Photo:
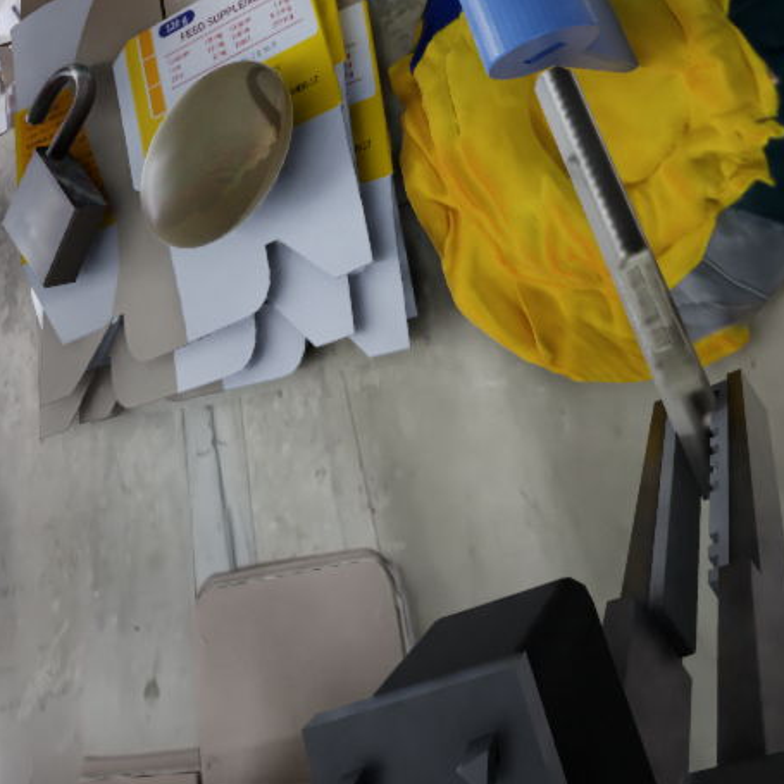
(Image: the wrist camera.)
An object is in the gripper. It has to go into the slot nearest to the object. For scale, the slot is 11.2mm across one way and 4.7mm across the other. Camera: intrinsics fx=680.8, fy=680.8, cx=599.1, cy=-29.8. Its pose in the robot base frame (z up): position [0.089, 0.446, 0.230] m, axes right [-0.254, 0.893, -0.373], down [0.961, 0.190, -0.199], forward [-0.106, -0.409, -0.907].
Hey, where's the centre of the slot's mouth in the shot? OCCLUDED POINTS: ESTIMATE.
(544, 53)

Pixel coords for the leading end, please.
(550, 71)

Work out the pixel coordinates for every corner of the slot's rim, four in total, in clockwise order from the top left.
(522, 62), (559, 42), (567, 44), (530, 64)

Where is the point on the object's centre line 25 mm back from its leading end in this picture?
(589, 162)

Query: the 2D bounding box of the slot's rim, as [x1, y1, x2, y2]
[522, 42, 567, 64]

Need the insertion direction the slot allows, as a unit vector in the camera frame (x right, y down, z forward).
[-0.39, -0.85, 0.35]

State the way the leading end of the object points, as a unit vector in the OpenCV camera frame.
[-0.41, -0.85, 0.33]

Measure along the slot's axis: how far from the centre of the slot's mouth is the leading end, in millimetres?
2.8 mm

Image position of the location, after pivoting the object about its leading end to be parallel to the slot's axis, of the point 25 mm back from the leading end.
(587, 163)

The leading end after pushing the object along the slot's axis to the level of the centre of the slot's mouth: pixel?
(546, 61)

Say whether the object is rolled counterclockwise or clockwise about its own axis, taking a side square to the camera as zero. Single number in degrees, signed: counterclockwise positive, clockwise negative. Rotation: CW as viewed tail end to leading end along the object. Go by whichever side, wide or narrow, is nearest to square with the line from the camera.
23

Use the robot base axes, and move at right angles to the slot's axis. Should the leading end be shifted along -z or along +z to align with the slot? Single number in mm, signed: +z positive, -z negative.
6.8

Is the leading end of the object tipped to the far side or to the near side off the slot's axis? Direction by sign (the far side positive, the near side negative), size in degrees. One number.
-1

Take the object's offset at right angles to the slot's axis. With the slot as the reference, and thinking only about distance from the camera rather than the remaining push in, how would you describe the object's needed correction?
Closer to the camera

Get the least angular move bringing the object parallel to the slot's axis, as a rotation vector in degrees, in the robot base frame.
[1, -1, 0]

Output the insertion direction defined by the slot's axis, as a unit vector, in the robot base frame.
[-0.75, -0.66, 0.00]

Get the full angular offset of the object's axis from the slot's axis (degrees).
1
